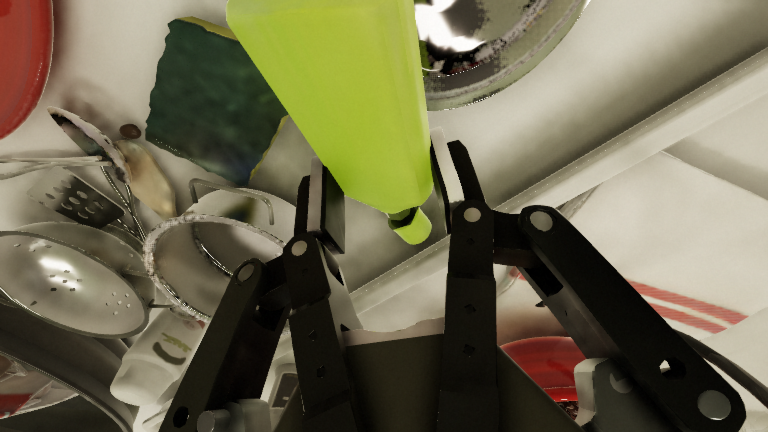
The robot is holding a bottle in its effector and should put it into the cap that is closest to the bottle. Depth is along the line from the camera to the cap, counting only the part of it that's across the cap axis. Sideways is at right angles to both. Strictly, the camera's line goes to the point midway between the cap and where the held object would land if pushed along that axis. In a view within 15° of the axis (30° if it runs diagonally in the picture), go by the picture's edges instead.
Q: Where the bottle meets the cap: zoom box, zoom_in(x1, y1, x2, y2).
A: zoom_in(330, 120, 450, 240)
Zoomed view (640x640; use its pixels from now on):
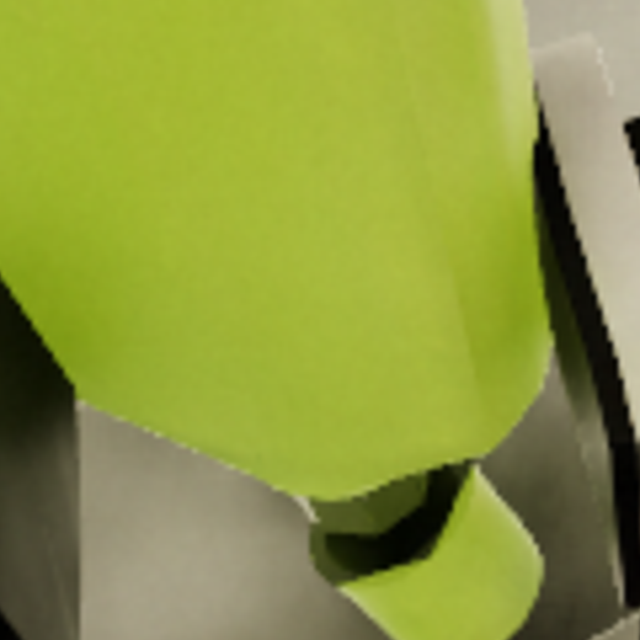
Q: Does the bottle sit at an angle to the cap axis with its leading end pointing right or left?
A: left
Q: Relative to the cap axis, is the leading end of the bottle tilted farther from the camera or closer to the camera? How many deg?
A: farther, 25.1 degrees
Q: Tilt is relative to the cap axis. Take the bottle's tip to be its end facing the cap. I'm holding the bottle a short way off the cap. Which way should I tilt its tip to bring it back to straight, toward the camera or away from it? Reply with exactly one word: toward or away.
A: toward
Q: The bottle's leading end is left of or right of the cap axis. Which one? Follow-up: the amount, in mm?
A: 0 mm
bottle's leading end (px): [361, 470]
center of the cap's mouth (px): [389, 507]
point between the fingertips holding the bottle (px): [260, 169]
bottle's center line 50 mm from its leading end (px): [243, 170]
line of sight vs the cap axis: 49.7 degrees
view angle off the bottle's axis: 27.9 degrees
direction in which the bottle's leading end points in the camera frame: [0.21, 0.41, 0.89]
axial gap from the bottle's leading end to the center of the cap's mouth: 6 mm
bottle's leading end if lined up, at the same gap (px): [358, 474]
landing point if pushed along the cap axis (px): [392, 504]
